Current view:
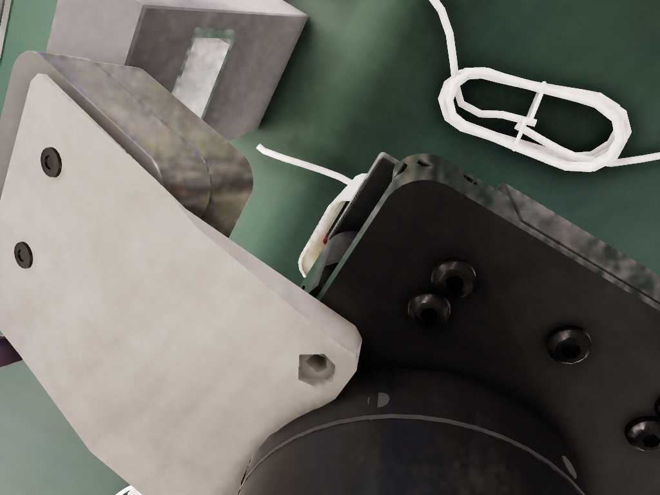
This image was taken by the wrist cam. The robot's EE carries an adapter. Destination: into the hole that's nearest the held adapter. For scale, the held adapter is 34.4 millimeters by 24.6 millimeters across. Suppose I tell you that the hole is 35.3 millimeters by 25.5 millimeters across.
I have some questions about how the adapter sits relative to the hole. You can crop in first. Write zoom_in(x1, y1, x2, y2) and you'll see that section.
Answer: zoom_in(90, 0, 410, 320)
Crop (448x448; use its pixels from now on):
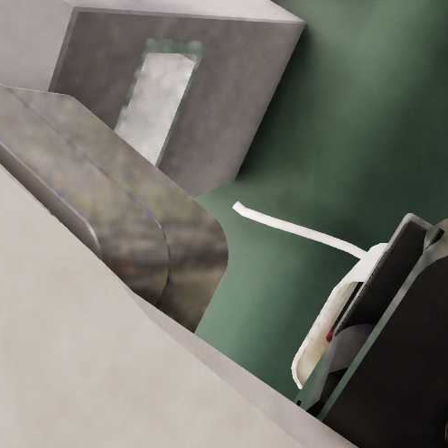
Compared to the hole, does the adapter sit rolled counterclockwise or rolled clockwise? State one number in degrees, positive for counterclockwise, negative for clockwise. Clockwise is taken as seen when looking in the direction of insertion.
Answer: 7
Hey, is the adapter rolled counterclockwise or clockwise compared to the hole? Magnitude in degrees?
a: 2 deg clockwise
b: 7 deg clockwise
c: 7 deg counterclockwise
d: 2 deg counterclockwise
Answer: c
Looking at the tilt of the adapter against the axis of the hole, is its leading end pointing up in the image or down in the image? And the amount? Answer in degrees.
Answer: 0 deg
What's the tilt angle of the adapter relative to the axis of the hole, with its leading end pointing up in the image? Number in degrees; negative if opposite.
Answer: 0
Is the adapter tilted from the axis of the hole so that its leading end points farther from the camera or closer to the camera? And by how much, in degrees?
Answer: closer, 1 deg
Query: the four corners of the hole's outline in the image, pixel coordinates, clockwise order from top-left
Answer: (147, 52), (200, 50), (149, 179), (94, 198)
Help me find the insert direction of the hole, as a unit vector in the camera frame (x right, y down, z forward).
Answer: [-0.85, -0.53, 0.04]
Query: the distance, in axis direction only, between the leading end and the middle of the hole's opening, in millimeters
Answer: 57.8 mm
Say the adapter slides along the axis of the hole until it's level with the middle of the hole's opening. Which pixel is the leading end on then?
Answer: (119, 172)
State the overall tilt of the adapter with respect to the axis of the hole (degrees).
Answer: 1 deg
